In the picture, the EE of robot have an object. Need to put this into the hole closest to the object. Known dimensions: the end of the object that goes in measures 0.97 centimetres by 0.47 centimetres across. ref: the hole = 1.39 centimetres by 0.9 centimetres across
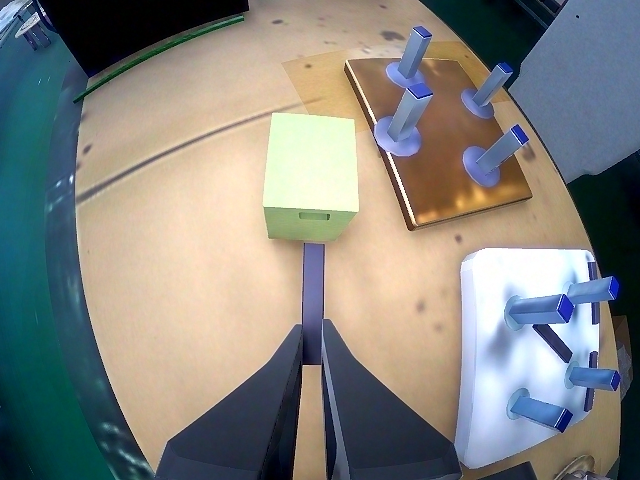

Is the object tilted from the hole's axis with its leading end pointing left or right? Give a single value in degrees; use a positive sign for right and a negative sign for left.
1

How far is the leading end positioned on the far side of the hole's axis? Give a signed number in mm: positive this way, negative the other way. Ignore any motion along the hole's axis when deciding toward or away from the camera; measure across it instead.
5.4

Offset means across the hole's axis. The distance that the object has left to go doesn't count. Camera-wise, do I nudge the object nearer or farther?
nearer

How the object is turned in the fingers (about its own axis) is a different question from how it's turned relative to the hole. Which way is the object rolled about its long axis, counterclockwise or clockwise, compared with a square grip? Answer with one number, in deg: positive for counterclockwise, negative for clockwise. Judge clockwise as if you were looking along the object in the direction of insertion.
-7

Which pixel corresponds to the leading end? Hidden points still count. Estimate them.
[314, 243]

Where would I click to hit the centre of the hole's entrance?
[314, 216]

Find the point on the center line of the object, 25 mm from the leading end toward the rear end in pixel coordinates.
[313, 301]

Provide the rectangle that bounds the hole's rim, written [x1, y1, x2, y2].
[298, 212, 329, 220]

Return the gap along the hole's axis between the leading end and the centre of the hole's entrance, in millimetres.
10.4

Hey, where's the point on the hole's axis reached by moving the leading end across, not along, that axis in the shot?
[314, 240]

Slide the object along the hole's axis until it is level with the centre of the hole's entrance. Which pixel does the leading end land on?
[314, 220]
